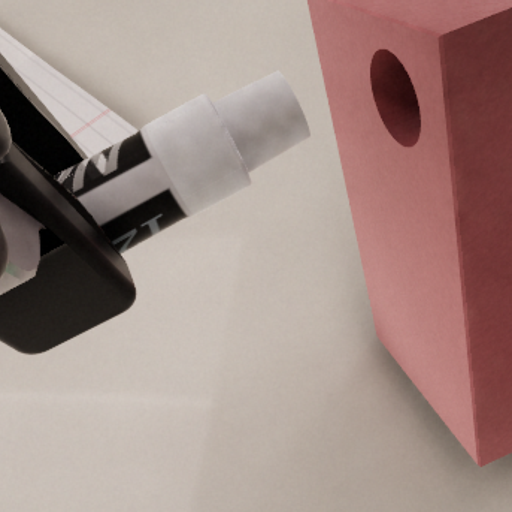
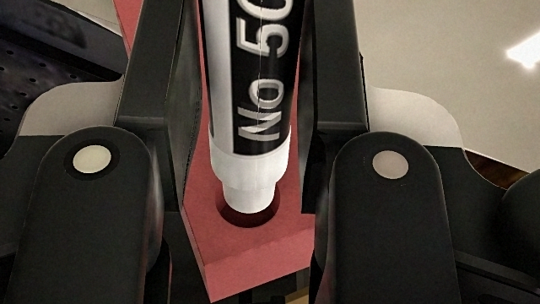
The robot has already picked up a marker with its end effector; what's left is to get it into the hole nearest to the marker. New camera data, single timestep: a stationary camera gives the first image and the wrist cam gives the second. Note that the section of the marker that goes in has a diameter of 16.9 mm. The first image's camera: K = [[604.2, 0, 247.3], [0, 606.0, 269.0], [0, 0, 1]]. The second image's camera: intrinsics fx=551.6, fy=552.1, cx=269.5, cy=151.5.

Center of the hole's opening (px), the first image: (394, 99)
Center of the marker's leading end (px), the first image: (293, 104)
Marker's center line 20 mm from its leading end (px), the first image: (187, 161)
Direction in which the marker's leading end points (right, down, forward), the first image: [0.88, -0.47, -0.04]
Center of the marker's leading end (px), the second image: (248, 191)
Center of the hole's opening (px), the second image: (247, 197)
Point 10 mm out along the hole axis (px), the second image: (248, 180)
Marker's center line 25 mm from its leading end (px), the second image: (250, 121)
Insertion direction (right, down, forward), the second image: [-0.04, 0.50, 0.87]
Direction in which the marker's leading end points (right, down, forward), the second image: [-0.04, 0.63, 0.78]
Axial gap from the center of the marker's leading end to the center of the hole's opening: 19.0 mm
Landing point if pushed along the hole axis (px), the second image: (248, 222)
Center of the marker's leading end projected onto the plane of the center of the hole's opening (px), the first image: (395, 64)
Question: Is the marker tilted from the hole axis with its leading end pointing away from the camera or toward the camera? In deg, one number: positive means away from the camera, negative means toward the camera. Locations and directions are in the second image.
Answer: -9
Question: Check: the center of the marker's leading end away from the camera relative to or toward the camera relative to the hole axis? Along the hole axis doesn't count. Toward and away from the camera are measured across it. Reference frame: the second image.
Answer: Toward
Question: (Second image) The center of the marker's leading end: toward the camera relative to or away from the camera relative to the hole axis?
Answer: Toward
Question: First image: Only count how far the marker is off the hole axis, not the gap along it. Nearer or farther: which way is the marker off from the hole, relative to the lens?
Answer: Nearer
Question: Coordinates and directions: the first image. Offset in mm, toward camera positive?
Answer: 5.1 mm
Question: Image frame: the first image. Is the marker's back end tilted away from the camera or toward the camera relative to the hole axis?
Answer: Away
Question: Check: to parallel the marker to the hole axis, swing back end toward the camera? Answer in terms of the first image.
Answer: Yes
